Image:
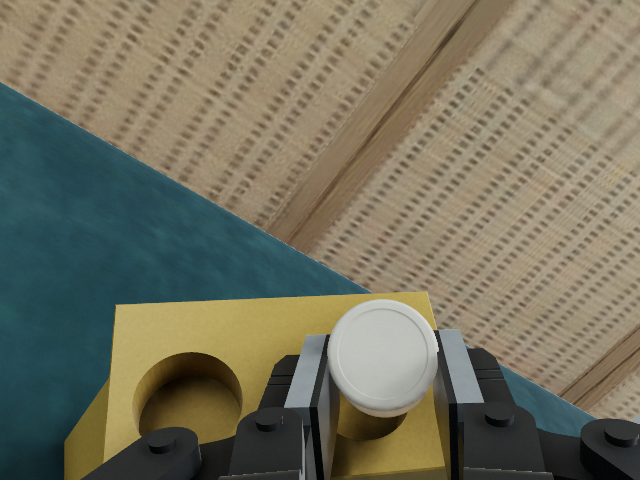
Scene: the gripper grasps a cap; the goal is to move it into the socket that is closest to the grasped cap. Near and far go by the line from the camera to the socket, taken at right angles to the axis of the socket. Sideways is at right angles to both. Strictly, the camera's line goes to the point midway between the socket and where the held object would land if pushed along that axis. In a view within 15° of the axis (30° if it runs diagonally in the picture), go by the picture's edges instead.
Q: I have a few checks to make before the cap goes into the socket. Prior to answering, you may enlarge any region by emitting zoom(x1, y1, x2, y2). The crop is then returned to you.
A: zoom(260, 220, 510, 470)
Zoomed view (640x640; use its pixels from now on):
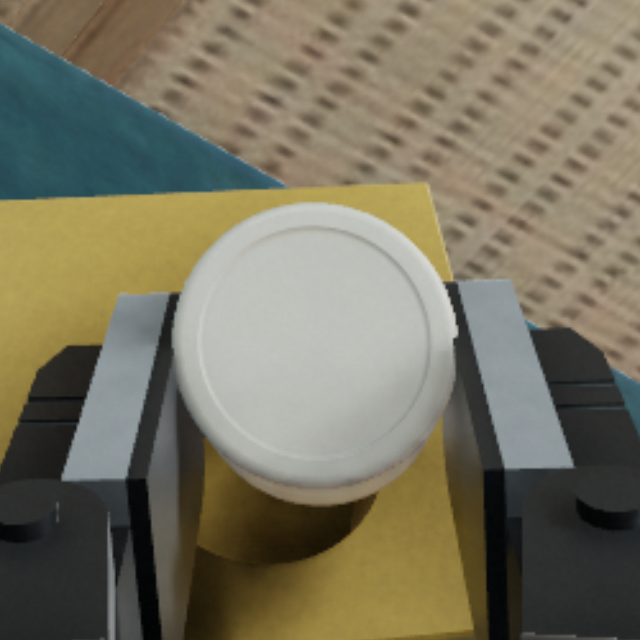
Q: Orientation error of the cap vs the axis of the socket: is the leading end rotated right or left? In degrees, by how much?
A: Right, 4°
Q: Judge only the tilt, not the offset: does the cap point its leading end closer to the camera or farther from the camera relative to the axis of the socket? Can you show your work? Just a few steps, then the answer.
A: Leading end at (316, 379)
20 mm back along its center line: (314, 350)
If it were straight, that would be at (361, 287)
The difference has a component of 69.0 px closer to the camera
At about 9.41 px/mm, that's 69.0 / 9.41 = 7.3 mm
Its rear end leans asin(7.3 / 20) = 21° that way, so its leading end points farther from the camera
So: Farther
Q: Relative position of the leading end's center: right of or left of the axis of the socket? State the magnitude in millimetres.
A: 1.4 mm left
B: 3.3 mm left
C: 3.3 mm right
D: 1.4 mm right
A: C
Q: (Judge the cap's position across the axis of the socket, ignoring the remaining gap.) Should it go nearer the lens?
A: Yes
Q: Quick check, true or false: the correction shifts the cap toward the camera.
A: True
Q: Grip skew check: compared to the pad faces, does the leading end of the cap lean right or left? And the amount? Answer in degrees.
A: Left, 1°
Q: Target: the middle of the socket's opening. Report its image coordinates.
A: (257, 432)
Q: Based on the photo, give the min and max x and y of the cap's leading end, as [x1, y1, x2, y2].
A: [195, 259, 439, 505]
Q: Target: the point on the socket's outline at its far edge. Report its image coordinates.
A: (306, 328)
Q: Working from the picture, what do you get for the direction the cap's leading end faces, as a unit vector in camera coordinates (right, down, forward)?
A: [0.11, 0.33, 0.94]
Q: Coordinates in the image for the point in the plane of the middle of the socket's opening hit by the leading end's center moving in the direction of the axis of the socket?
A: (298, 416)
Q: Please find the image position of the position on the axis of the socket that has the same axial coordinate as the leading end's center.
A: (273, 395)
